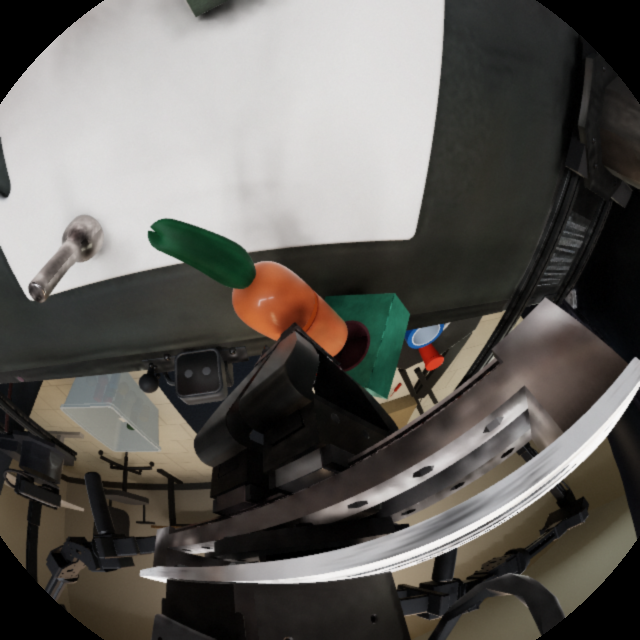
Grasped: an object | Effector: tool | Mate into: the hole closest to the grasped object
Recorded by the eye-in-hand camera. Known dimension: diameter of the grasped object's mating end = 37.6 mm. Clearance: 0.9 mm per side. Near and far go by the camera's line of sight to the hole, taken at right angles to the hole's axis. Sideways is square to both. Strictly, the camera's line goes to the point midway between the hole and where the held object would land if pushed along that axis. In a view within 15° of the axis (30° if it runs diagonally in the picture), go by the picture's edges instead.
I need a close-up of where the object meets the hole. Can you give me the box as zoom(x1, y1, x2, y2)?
zoom(130, 130, 440, 440)
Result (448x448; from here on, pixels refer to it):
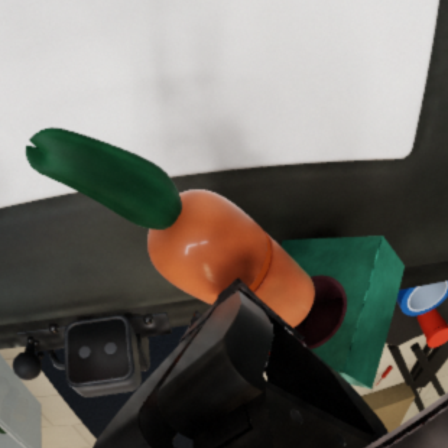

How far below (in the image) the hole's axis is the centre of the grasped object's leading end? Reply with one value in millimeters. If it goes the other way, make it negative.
3

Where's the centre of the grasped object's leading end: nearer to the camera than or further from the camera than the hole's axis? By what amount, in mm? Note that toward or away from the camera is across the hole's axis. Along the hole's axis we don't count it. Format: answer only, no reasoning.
2 mm further

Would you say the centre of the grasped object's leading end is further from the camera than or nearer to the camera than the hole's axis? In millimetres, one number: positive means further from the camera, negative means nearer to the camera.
2

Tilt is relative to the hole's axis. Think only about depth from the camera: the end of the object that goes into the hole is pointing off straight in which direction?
Away from the camera

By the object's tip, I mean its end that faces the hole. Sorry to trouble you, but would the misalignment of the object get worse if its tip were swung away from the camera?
Yes

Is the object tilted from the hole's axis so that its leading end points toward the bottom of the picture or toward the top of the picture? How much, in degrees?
1 deg up
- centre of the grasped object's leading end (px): (284, 299)
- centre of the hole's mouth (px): (309, 311)
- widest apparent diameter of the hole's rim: 75 px
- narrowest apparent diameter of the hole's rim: 56 px
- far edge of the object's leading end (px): (264, 284)
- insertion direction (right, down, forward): [0.60, 0.47, 0.65]
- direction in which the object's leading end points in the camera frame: [0.56, 0.42, 0.71]
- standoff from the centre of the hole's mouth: 18 mm
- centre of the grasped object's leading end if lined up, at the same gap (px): (290, 297)
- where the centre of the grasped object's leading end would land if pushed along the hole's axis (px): (304, 314)
